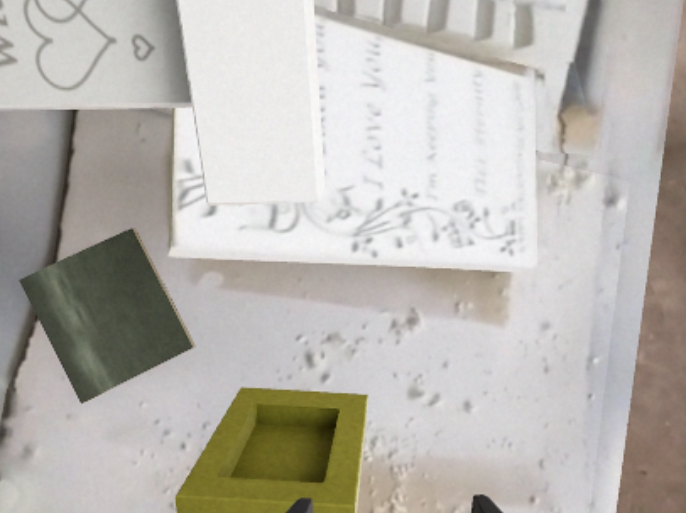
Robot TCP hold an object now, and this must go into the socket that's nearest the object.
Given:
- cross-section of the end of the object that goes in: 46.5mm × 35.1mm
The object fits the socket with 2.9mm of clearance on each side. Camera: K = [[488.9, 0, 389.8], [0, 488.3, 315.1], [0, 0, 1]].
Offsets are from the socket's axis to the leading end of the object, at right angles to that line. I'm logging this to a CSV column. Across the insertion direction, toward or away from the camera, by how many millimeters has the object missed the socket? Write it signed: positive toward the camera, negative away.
-2.7
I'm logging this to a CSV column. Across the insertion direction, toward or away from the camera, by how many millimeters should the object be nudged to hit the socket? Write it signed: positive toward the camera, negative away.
2.7
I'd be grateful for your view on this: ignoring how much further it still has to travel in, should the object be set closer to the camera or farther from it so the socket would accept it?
closer
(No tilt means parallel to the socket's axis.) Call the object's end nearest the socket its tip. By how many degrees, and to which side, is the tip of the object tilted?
4° to the right
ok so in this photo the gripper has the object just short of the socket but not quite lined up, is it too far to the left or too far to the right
too far to the left
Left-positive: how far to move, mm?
-2.0 mm
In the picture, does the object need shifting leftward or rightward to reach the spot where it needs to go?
It needs shifting rightward.
